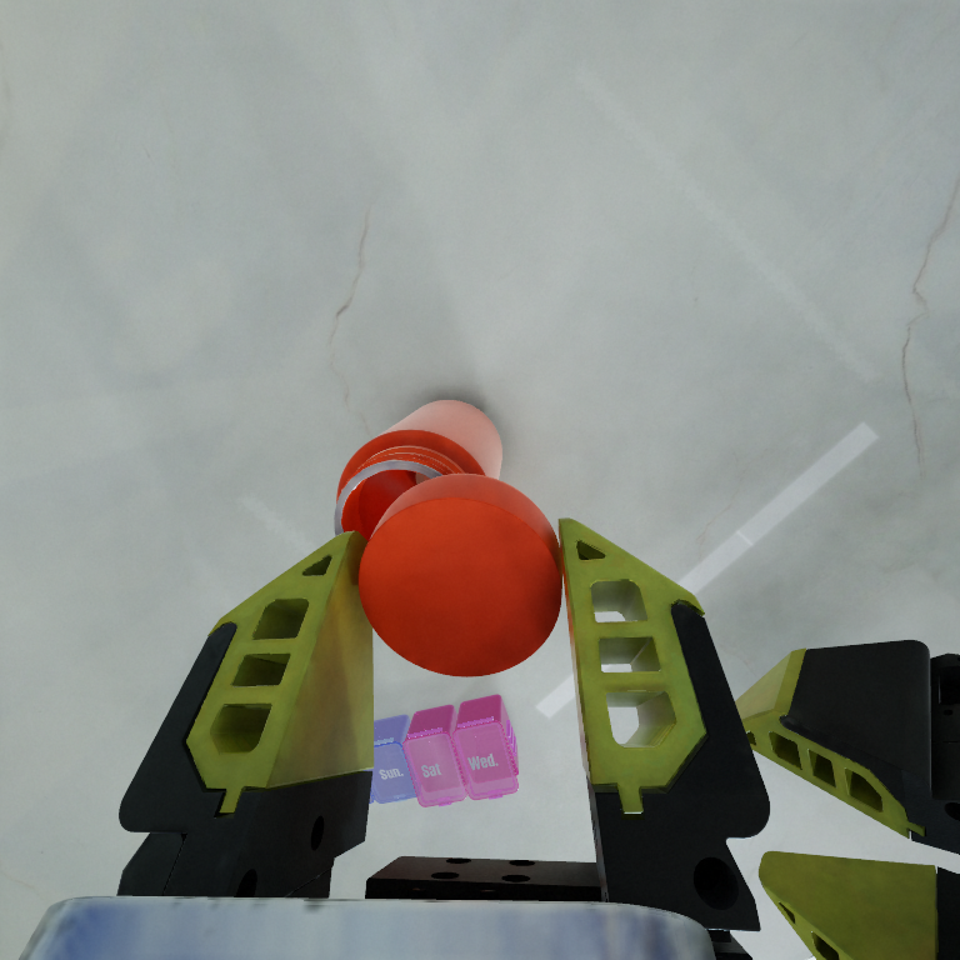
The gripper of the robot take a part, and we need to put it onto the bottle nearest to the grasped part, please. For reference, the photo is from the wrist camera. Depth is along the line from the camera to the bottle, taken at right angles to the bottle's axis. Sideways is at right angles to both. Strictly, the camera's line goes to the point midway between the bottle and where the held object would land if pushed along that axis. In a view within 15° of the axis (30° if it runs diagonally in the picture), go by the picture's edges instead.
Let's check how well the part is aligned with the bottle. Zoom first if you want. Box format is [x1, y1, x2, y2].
[220, 230, 740, 750]
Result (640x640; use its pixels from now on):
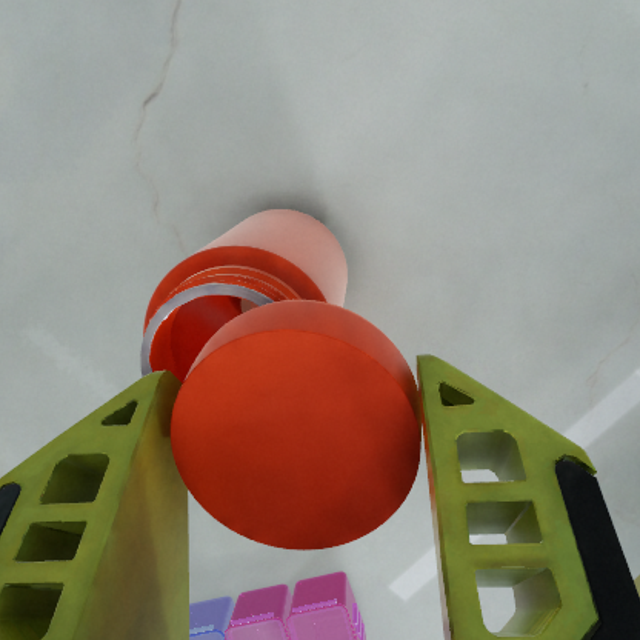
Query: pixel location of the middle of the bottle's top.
(223, 368)
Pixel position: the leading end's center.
(304, 403)
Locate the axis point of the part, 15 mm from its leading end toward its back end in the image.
(295, 438)
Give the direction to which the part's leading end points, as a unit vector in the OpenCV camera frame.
[0.10, -0.33, 0.94]
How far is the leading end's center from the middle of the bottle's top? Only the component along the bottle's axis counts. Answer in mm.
8.3 mm
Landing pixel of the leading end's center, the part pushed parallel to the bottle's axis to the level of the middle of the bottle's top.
(307, 389)
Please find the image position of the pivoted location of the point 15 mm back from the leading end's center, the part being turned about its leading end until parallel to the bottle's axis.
(296, 434)
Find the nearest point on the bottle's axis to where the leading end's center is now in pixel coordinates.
(215, 381)
